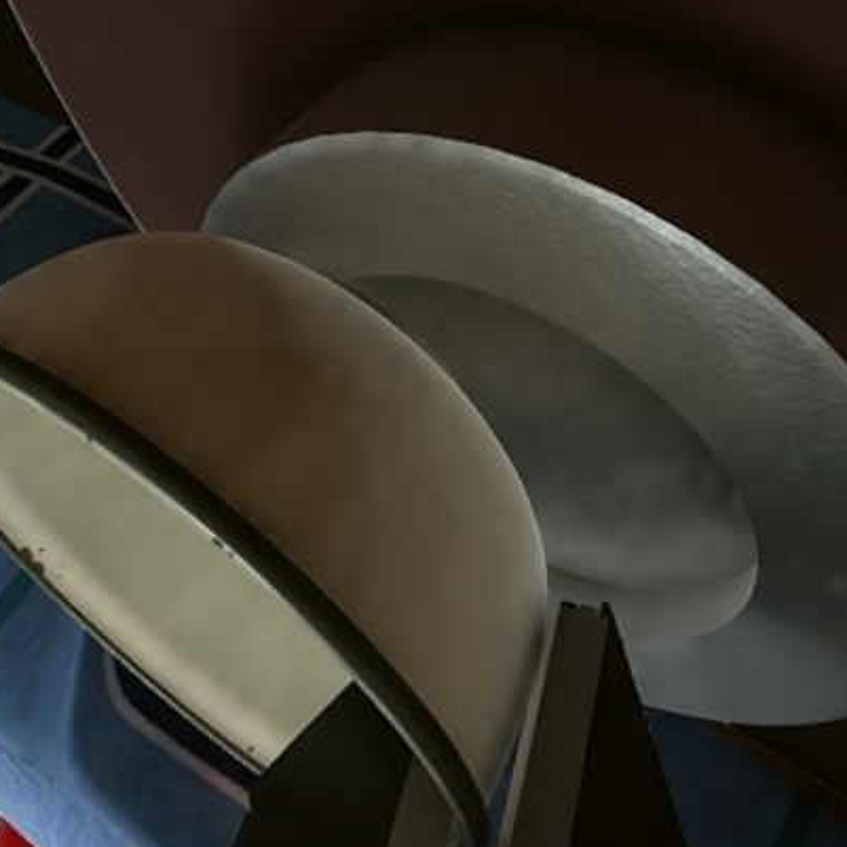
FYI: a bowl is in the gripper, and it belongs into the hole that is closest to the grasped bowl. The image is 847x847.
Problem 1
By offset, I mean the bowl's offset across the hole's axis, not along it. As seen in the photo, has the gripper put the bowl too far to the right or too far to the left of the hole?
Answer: It has put it too far to the left.
